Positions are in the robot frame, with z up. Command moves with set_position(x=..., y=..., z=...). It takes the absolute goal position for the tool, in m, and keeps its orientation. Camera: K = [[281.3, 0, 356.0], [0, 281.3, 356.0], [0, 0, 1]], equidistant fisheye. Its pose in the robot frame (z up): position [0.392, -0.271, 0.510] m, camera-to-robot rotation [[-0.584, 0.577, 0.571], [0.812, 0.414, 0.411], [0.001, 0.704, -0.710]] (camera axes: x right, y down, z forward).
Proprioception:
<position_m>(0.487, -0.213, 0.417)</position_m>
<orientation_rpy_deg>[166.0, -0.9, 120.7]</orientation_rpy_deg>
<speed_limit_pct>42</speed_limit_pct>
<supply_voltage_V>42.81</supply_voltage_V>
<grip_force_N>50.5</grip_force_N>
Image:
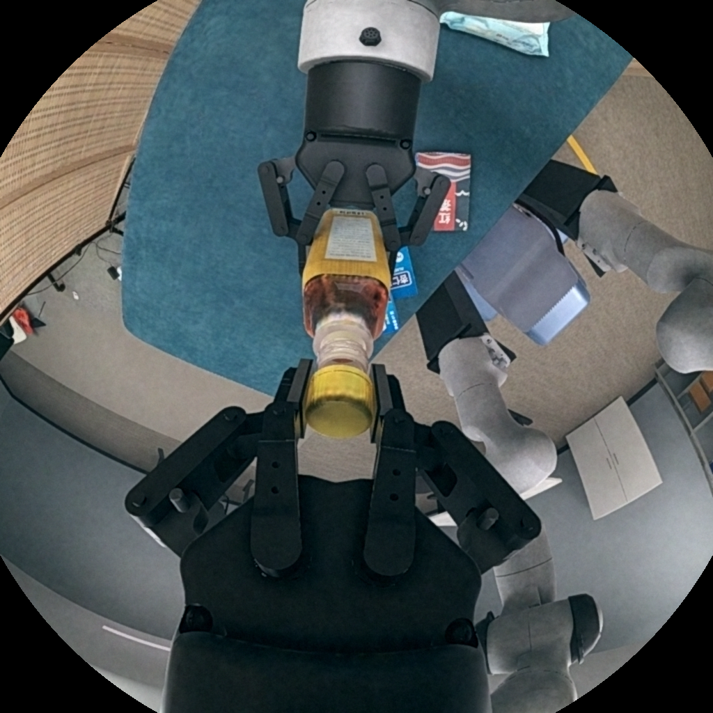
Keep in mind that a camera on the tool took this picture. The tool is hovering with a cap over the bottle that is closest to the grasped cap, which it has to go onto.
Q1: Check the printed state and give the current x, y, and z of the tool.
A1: (0.487, -0.213, 0.417)
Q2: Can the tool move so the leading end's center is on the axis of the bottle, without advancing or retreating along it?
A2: set_position(x=0.485, y=-0.214, z=0.417)
